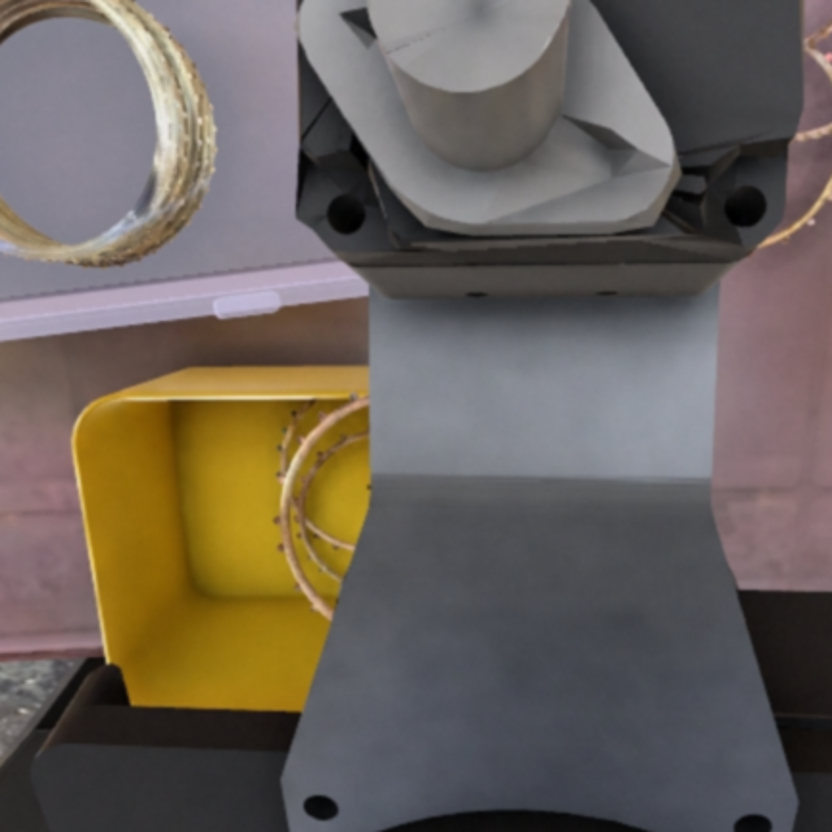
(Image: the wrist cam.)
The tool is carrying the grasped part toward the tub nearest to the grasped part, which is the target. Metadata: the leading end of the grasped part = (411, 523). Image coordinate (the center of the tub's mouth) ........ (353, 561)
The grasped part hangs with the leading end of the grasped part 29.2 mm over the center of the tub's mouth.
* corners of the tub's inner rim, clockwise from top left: (72, 399), (617, 393), (599, 703), (117, 712)
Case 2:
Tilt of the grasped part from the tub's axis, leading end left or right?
right
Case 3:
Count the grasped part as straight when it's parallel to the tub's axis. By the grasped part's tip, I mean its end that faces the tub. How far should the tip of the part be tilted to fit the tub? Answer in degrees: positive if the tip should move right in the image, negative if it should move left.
-10°
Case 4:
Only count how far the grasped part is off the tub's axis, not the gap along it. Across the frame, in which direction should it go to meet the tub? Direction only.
left
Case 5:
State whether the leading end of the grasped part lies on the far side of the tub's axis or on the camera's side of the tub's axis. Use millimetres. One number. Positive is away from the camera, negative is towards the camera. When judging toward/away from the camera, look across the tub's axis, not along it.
-21.1
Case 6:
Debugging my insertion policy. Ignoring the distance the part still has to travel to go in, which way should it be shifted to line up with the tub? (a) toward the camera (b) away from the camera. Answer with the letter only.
b
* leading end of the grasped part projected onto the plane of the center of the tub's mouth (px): (412, 484)
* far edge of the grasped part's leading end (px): (392, 653)
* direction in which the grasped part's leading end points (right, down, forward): [0.13, -0.24, 0.96]
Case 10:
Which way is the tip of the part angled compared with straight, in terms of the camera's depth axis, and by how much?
Away from the camera, 6°
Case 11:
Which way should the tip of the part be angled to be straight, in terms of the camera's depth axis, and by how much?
Toward the camera, 6°
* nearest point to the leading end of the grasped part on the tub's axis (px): (344, 609)
